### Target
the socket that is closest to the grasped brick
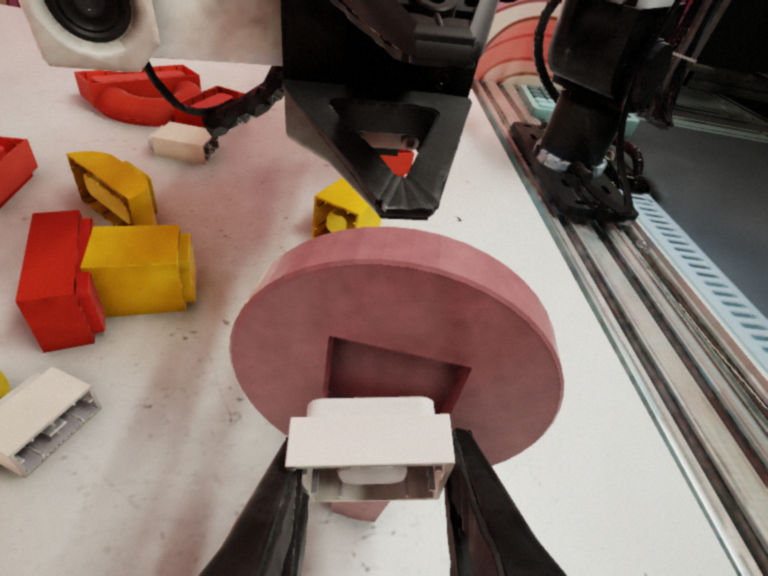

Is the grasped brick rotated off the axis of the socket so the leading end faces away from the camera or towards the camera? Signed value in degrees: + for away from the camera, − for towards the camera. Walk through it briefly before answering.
If it were straight, the grasped brick would be seen about 58° from end-on
It's seen about 70° from end-on
Its back end leans 70 - 58 = 12° away from the camera, so its leading end points towards the camera
Final answer: -12

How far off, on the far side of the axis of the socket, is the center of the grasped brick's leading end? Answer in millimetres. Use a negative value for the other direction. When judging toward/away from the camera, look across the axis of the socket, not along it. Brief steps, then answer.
Leading end at (372, 420), socket at (388, 394)
Gap along the axis ≈ 7.7 mm
Pushed straight in, it lands at (377, 393)
Its miss has a component of 0.8 px away from the camera
Scale that way ≈ 2.43 px/mm
Offset = 0.8 / 2.43 = 0.3 mm
Final answer: 0.3

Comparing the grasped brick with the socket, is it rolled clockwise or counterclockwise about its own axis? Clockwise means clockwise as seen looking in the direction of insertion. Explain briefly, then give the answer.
Across its leading end, its midline runs from (314, 421) to (429, 418)
Matched to the socket, that would run from (313, 418) to (428, 421)
So it's rolled about 9° counterclockwise
Final answer: counterclockwise

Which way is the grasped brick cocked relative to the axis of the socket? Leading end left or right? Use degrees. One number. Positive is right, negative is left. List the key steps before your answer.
Leading end at (372, 420)
10 mm back along its center line: (372, 464)
If it were straight, that would be at (364, 460)
The difference has a component of 8.8 px right
At about 4.58 px/mm, that's 8.8 / 4.58 = 1.9 mm
Its back end leans asin(1.9 / 10) = 11° that way, so its leading end points left
Final answer: -11

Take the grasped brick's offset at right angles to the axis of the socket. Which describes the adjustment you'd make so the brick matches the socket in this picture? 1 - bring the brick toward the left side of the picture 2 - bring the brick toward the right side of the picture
2
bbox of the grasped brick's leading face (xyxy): [305, 395, 435, 440]
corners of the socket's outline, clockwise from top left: (328, 335), (472, 367), (437, 442), (320, 416)
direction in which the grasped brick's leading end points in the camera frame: [-0.02, -0.79, 0.61]
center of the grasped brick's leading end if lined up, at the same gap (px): (383, 421)
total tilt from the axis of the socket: 16 degrees
